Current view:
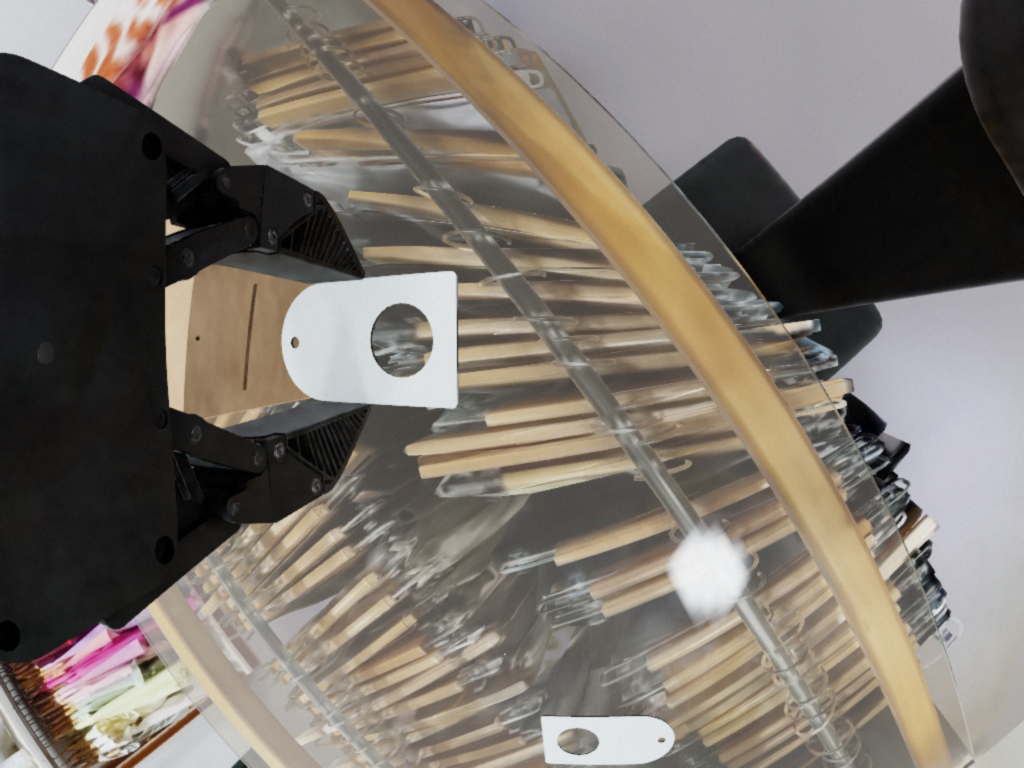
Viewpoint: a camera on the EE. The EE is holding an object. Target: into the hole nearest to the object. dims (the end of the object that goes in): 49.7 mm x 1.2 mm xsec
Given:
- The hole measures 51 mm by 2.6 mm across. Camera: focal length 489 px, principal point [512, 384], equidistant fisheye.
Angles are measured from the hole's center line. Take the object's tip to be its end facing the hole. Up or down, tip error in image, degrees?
Down 8.2°
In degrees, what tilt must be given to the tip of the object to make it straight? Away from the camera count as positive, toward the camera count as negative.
-7.9°
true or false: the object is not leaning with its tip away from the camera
false
